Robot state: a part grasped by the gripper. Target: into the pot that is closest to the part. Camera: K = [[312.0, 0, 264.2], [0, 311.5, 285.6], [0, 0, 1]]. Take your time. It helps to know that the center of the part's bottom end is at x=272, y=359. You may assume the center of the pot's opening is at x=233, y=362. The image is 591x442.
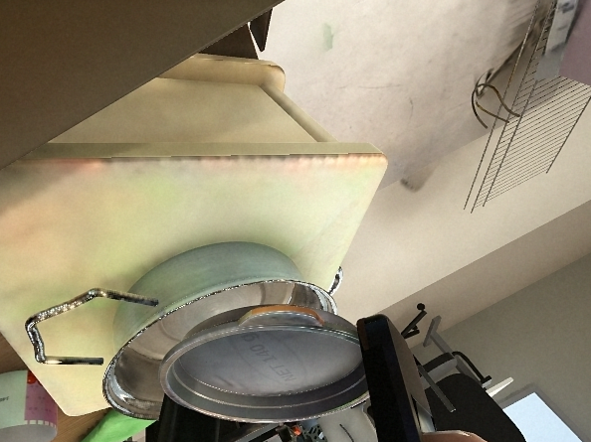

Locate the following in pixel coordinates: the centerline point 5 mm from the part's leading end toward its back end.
x=272, y=374

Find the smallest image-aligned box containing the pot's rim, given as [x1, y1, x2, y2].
[109, 284, 333, 417]

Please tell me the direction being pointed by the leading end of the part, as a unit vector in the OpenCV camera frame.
[-0.02, -0.75, 0.66]

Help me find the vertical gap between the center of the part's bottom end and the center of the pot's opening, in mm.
19 mm

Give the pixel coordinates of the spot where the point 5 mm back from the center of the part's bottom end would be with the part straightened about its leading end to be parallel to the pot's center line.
x=278, y=373

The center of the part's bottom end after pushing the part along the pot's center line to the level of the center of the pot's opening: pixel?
x=251, y=313

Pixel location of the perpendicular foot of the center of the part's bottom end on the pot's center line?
x=249, y=404

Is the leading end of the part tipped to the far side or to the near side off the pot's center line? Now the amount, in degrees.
far side, 5 degrees

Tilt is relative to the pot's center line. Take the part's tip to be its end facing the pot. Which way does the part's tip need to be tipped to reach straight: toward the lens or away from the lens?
Toward the lens, by 5°.

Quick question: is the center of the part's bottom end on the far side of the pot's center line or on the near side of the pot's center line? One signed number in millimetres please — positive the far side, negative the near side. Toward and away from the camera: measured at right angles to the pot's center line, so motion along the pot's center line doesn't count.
-31

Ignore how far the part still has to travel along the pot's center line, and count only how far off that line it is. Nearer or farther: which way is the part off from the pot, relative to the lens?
Nearer

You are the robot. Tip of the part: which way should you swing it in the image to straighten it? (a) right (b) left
b

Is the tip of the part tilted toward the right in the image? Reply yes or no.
yes
